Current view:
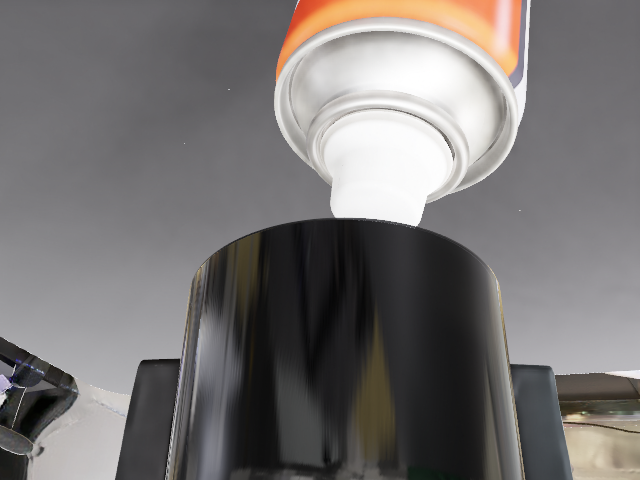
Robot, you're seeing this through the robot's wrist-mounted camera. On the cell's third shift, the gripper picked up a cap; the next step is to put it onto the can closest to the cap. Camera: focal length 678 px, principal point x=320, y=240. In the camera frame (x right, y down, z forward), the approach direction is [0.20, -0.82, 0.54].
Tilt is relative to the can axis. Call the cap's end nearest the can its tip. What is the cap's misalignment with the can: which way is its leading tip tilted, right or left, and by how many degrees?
Left, 10.2 degrees
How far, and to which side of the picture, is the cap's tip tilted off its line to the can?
10.2° to the left
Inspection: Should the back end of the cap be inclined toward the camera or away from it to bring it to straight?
The back end should be inclined 2.8° away from the camera.
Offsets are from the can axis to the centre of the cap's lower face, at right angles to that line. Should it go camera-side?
Yes.
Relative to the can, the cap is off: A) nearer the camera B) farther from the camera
B
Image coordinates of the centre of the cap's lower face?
x=343, y=309
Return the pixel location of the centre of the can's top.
x=374, y=214
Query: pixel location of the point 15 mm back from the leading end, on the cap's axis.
x=343, y=390
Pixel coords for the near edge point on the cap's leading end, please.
x=358, y=216
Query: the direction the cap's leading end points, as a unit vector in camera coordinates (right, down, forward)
[0.02, -0.82, 0.58]
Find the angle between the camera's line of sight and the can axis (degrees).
54.5
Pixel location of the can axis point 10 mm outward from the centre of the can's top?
x=365, y=258
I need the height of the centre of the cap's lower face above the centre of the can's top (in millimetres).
21
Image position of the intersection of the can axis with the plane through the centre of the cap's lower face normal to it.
x=356, y=309
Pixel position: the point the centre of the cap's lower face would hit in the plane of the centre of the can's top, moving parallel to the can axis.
x=363, y=213
